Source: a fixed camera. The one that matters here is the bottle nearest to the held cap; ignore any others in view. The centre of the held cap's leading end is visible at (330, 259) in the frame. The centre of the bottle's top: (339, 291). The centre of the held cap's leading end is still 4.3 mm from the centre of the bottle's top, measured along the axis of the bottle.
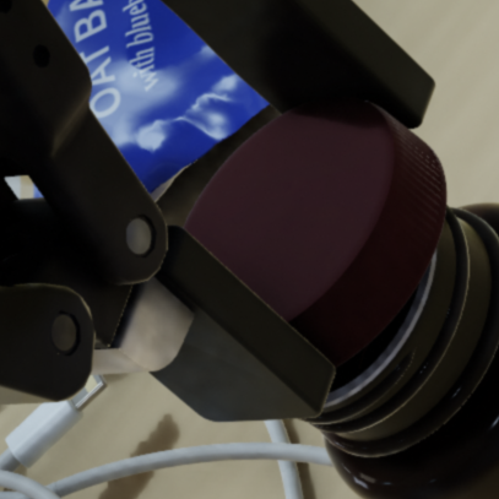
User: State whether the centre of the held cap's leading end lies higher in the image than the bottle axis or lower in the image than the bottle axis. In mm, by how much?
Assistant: Higher, 3.1 mm

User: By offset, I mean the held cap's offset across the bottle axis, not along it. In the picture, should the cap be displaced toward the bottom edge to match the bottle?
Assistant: Yes

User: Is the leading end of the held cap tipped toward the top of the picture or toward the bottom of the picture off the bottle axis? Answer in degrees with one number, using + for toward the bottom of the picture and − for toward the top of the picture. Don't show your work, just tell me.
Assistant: +7

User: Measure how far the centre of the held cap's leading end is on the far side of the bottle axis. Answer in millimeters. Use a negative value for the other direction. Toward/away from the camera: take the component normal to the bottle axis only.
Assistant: -0.3
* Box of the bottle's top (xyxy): [246, 175, 434, 408]
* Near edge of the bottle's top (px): (408, 332)
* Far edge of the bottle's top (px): (273, 251)
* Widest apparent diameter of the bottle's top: 257 px
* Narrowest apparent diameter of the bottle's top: 155 px
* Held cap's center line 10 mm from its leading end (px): (283, 220)
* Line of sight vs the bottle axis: 53 degrees
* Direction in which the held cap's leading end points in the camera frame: [0.60, 0.52, 0.60]
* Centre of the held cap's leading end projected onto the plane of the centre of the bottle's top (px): (351, 272)
